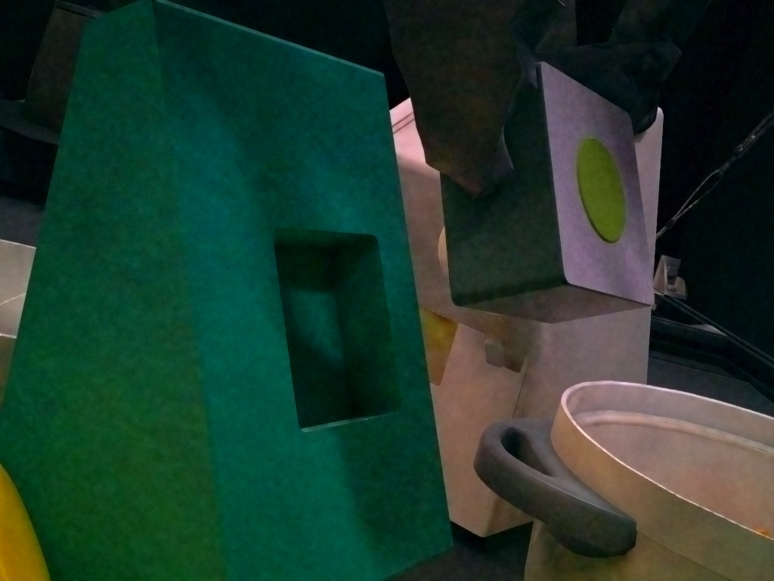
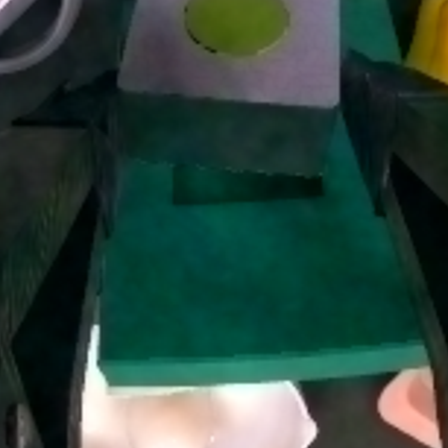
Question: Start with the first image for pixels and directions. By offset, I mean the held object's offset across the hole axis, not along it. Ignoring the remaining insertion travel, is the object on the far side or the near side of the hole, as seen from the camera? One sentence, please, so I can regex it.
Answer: It is on the far side.

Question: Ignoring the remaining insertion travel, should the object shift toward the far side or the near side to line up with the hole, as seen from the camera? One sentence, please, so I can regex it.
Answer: It should shift toward the near side.

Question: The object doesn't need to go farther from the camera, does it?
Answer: No, it doesn't.

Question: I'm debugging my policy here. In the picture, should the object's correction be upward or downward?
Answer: Downward

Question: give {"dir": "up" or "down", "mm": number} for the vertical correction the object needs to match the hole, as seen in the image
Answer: {"dir": "down", "mm": 14.5}

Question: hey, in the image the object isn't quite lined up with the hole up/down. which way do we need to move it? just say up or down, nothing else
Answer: down

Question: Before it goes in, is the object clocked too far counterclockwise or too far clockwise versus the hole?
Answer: clockwise

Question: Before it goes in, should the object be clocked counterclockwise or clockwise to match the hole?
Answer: counterclockwise

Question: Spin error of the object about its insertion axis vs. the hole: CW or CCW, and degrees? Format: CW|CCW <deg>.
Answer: CW 8

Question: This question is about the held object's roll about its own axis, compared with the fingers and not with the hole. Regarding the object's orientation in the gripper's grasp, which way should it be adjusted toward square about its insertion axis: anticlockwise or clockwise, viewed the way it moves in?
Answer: Anticlockwise

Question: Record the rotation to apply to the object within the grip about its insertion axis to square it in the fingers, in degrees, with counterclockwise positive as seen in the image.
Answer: +9°

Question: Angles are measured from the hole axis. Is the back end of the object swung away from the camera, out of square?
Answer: No

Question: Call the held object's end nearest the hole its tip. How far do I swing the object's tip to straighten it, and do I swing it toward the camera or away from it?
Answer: 4°, toward the camera
